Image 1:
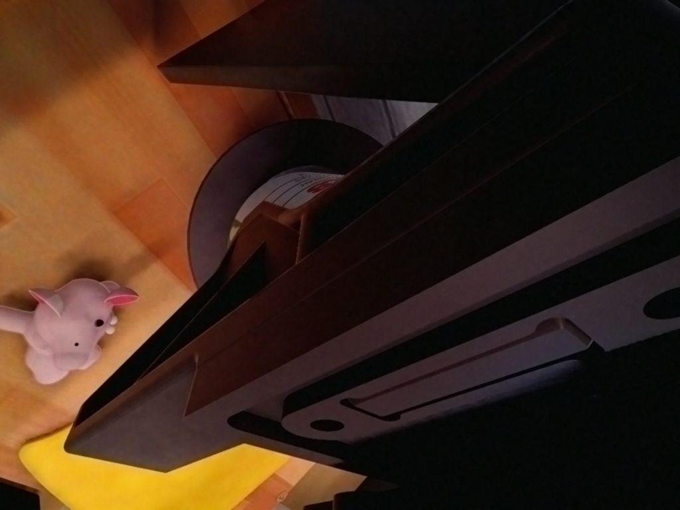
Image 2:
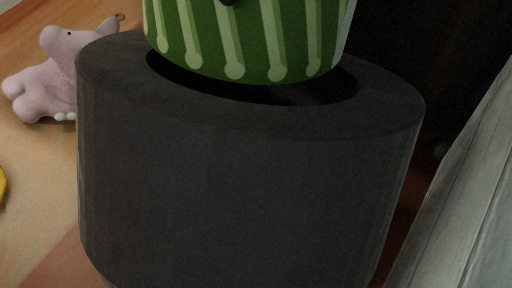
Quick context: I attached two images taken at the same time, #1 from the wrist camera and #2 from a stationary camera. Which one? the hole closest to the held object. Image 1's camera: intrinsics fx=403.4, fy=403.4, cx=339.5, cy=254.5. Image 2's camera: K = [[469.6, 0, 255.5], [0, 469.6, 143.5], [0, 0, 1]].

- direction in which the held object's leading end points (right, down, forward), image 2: [-0.13, 0.77, 0.63]
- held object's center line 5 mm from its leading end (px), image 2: (246, 17)
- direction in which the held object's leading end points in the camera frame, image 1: [-0.45, -0.21, 0.87]
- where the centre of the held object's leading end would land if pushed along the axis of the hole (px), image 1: (301, 247)
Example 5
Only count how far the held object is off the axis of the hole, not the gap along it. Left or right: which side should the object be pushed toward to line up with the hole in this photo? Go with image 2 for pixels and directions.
right
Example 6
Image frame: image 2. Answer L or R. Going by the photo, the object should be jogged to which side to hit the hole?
R
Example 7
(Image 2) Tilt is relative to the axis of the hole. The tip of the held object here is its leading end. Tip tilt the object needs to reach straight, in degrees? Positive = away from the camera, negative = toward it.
-14°
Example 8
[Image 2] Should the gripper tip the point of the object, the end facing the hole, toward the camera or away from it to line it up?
Toward the camera
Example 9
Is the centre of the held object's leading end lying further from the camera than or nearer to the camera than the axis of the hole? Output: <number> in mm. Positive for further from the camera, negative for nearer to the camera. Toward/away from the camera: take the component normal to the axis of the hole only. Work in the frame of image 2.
5
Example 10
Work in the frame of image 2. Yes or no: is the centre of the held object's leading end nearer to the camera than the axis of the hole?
no
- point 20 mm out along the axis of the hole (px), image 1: (324, 247)
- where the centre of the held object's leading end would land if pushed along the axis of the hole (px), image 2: (241, 60)
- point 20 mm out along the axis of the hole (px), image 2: (263, 4)
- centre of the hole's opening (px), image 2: (254, 66)
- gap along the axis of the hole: 10 mm
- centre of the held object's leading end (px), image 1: (304, 249)
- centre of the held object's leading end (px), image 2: (244, 31)
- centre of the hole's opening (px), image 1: (315, 243)
